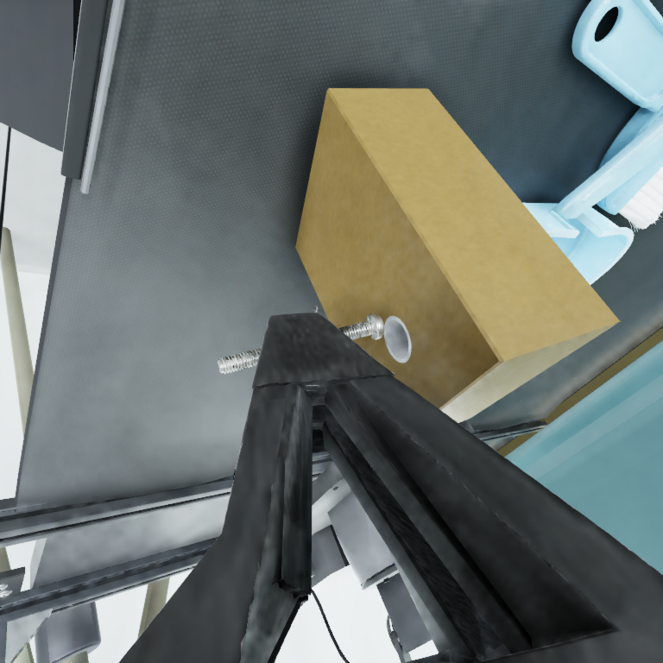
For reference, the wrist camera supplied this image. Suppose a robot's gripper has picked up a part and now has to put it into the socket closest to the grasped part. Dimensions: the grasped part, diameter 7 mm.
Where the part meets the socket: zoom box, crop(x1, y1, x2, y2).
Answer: crop(300, 220, 470, 390)
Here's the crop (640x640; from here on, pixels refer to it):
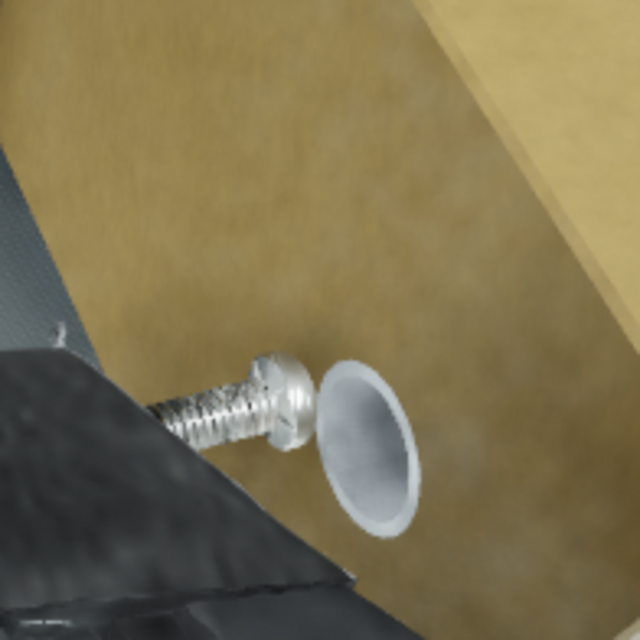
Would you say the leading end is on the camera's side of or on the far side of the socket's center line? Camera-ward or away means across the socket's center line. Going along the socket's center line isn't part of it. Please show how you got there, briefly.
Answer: Leading end at (304, 393), socket at (364, 449)
Gap along the axis ≈ 7.9 mm
Pushed straight in, it lands at (398, 369)
Its miss has a component of 53.8 px towards the camera
Scale that way ≈ 7.11 px/mm
Offset = 53.8 / 7.11 = 7.6 mm
Final answer: Camera's side
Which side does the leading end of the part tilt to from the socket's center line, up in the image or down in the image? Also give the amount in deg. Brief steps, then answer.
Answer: Leading end at (304, 393)
10 mm back along its center line: (174, 427)
If it were straight, that would be at (178, 425)
The difference has a component of 0.5 px down in the image
At about 14.66 px/mm, that's 0.5 / 14.66 = 0.0 mm
Its tail end leans asin(0.0 / 10) = 0° that way
Final answer: 0 deg
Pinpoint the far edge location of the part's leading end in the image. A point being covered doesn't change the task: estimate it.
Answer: (285, 399)
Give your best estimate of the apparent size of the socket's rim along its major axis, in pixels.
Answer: 150 px
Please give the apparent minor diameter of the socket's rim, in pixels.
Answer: 77 px
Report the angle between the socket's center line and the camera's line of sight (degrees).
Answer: 60 deg
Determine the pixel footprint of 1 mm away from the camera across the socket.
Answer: 6.7
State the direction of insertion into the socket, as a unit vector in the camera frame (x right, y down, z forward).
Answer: [0.90, -0.22, 0.37]
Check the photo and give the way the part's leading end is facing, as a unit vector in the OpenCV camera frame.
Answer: [0.92, -0.24, 0.30]
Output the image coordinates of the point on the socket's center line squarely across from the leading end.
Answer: (275, 473)
